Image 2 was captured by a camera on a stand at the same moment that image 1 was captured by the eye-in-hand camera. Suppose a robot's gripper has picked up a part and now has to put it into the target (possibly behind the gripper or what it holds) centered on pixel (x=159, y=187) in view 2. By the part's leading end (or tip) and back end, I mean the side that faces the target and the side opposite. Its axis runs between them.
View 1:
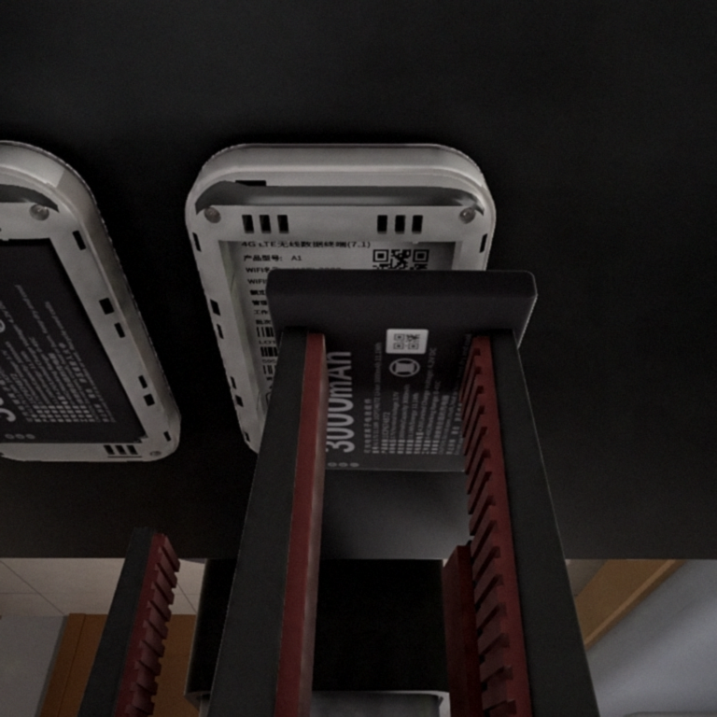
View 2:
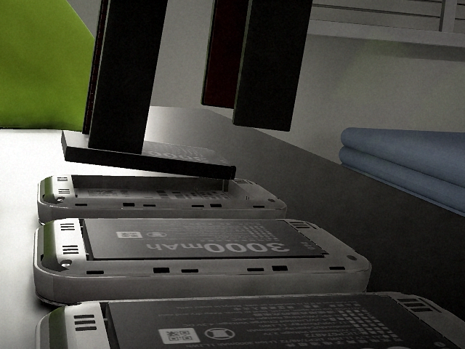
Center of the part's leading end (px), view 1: (392, 378)
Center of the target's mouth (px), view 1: (343, 361)
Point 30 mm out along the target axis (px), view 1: (341, 467)
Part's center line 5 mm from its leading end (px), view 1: (392, 397)
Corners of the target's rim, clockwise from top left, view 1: (215, 237), (465, 238), (429, 443), (262, 443)
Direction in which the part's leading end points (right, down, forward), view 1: [0.02, -0.83, 0.56]
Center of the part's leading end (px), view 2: (145, 161)
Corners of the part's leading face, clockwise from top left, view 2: (60, 142), (210, 161), (236, 182), (64, 162)
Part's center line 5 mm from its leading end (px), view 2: (146, 151)
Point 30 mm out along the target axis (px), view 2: (163, 122)
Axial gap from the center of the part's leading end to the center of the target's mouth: 9.7 mm
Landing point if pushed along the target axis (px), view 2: (144, 181)
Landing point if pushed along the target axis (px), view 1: (391, 346)
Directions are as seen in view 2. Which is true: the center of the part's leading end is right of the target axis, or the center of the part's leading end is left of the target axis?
Left
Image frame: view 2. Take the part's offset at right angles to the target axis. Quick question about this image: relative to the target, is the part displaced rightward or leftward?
It's displaced leftward.
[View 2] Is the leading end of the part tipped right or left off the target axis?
Left
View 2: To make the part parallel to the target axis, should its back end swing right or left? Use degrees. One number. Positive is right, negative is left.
-6
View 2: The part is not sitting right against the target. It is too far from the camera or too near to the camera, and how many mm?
Too far from the camera, by 10.6 mm.
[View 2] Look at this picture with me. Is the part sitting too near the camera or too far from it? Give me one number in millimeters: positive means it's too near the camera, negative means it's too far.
-10.6 mm
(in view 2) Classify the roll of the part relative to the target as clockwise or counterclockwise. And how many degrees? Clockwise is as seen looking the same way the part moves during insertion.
Counterclockwise, 1 degree
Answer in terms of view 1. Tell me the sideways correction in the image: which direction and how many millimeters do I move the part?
Left, 11.8 mm
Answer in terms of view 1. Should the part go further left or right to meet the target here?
left
